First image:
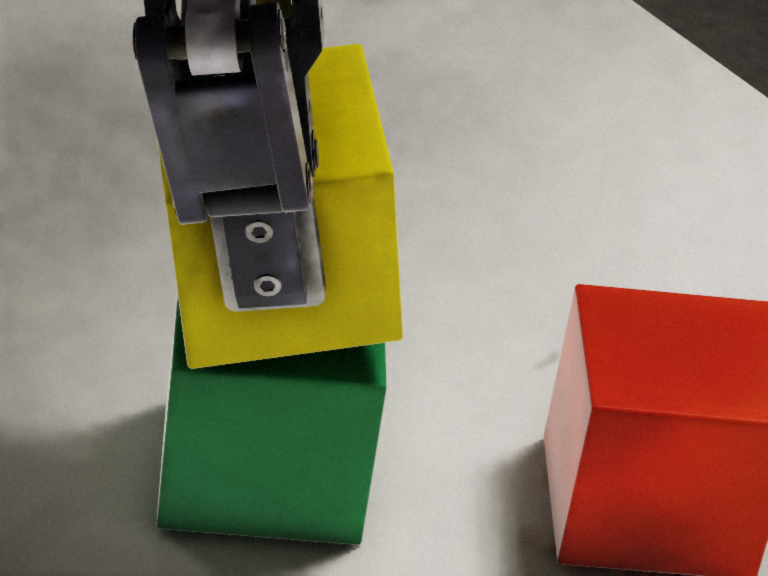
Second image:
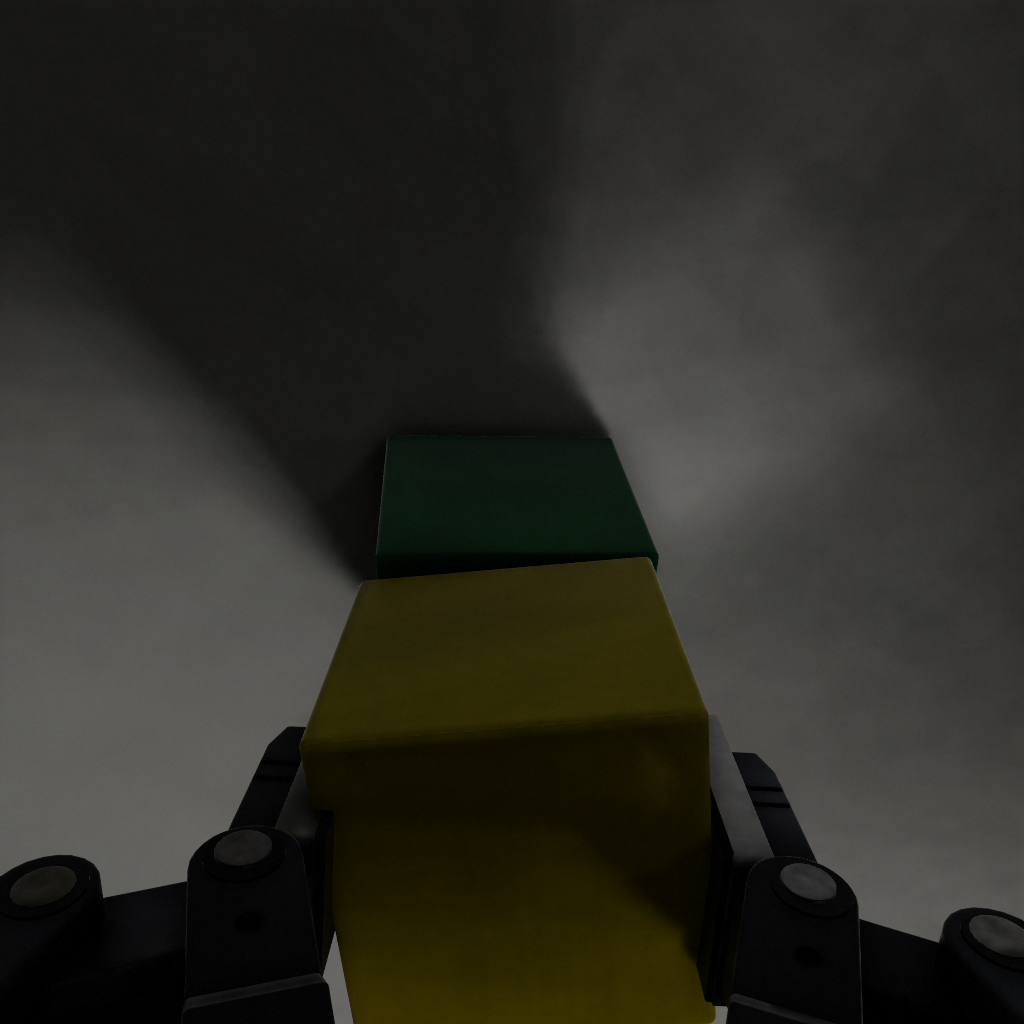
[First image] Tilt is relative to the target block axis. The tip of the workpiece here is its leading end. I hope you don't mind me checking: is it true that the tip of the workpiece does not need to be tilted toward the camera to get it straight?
No
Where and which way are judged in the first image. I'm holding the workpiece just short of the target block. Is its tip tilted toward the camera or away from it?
Away from the camera.
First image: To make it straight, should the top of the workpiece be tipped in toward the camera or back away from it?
It should be tipped 5 degrees back away from the camera.
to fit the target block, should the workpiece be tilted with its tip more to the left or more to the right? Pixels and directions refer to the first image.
left
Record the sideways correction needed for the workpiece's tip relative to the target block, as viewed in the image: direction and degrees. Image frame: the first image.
Left, 10°
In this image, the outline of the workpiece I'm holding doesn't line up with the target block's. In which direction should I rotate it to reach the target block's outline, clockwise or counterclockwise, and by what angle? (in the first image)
Clockwise, 8°.
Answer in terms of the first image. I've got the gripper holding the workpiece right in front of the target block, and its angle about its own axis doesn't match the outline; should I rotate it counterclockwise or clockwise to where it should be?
Rotate it 8° clockwise.
